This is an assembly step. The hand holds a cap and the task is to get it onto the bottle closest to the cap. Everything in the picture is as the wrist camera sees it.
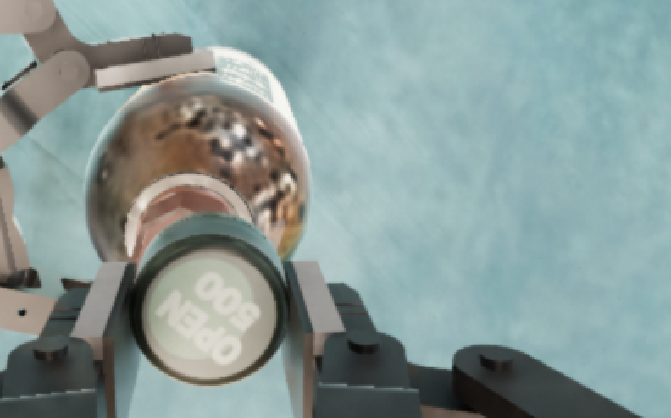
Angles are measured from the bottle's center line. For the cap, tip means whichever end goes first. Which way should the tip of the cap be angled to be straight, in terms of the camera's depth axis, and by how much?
Toward the camera, 2°
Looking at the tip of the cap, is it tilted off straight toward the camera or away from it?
Away
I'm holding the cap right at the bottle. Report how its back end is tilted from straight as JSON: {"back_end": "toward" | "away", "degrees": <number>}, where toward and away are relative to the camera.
{"back_end": "toward", "degrees": 2}
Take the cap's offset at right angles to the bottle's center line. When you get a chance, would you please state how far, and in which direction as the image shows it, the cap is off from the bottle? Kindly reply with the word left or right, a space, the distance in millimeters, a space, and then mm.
right 6.0 mm
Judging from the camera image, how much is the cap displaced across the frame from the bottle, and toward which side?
6.0 mm toward the right
